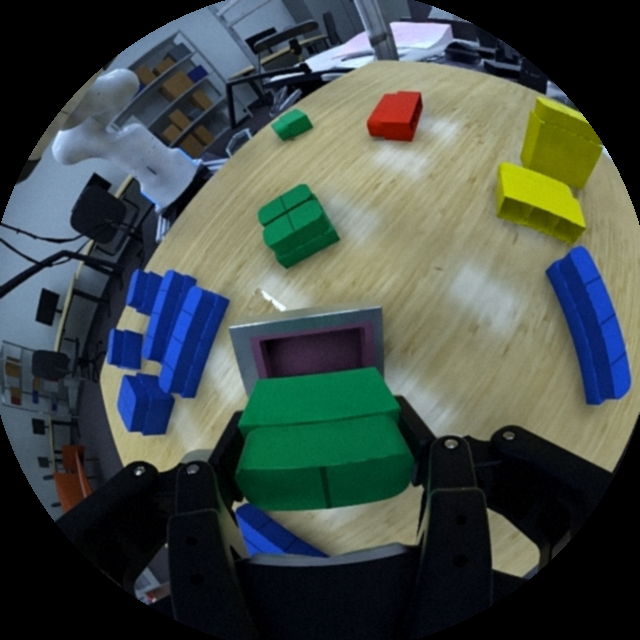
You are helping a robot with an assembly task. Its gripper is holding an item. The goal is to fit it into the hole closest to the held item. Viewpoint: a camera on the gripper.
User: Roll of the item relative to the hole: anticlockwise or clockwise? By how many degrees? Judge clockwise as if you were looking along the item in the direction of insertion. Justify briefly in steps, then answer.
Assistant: Across its leading end, its midline runs from (262, 404) to (376, 391)
Matched to the hole, that would run from (262, 405) to (376, 390)
So it's rolled about 1° clockwise
So: 1 deg clockwise
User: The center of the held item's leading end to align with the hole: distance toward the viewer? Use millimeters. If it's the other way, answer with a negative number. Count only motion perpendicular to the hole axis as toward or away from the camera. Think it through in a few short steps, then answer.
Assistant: Leading end at (319, 399), hole at (315, 358)
Gap along the axis ≈ 24.7 mm
Pushed straight in, it lands at (317, 377)
Its miss has a component of 19.4 px away from the viewer
Scale that way ≈ 1.43 px/mm
Offset = 19.4 / 1.43 = 13.6 mm
So: 13.6
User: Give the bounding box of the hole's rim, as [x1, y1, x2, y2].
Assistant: [259, 326, 367, 386]
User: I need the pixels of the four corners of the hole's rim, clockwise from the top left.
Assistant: (259, 340), (364, 326), (367, 373), (269, 386)
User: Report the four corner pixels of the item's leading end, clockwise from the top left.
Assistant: (256, 379), (376, 366), (376, 413), (268, 425)
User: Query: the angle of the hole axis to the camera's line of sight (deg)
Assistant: 24
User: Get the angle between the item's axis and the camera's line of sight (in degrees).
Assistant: 33
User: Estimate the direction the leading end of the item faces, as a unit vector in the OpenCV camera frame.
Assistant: [-0.04, -0.23, 0.97]
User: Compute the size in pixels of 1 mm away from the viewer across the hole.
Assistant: 1.5
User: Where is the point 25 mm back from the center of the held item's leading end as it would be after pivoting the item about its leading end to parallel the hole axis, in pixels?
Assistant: (321, 429)
